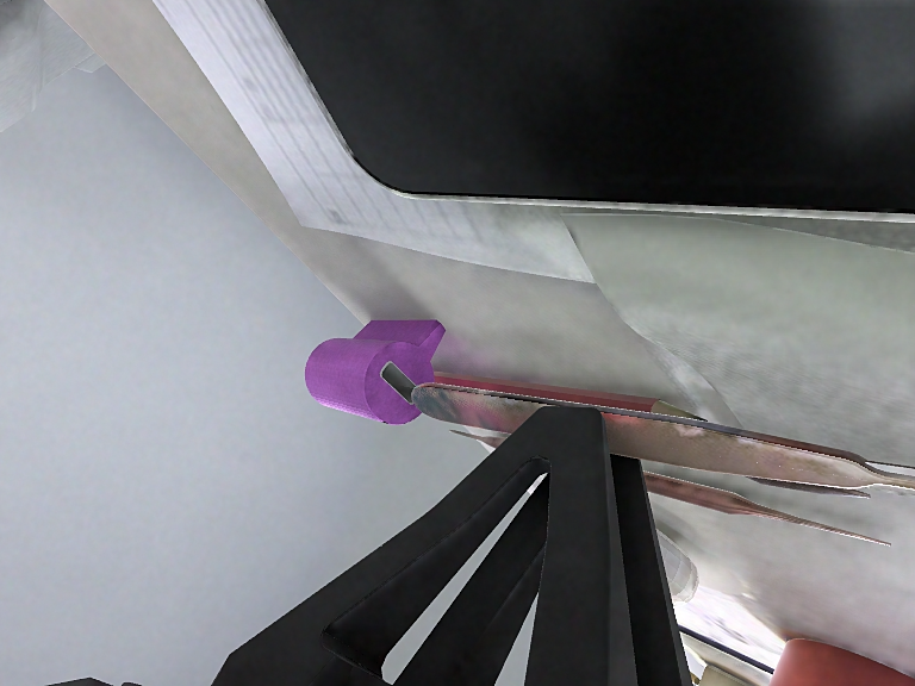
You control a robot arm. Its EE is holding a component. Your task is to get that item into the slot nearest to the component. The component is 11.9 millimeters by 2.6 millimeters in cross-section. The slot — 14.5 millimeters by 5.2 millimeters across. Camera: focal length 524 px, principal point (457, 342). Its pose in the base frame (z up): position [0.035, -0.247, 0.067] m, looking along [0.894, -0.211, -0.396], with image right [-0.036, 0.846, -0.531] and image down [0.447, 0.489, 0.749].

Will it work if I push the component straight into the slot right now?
No. Swing the component's tail end 7 degrees towards the camera, pivoting on its leading end. Twist it 23 degrees counterclockwise, as seen from its tail end. Shift the component 3.7 mm up in the image and 4.0 mm towards the camera. Then guide it straight in.

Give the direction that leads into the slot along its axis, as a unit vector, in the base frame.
[0.71, -0.71, 0.00]

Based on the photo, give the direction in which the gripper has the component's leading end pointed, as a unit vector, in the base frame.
[0.64, -0.77, 0.07]

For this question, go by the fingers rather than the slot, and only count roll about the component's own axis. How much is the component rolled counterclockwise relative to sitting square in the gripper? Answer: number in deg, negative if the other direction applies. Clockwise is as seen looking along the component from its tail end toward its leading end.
-21

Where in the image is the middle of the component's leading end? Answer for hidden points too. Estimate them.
(413, 398)

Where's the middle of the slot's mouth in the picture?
(401, 383)

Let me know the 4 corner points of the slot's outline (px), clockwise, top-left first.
(390, 361), (420, 391), (411, 404), (380, 375)

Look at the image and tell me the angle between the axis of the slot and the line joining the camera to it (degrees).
33 degrees

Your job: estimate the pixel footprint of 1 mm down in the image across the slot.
3.4

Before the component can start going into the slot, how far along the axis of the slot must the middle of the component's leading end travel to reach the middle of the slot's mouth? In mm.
2.4 mm

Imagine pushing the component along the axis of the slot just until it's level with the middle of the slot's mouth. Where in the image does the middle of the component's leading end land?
(409, 397)

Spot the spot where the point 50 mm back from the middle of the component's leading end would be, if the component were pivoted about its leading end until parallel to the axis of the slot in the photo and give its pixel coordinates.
(539, 423)
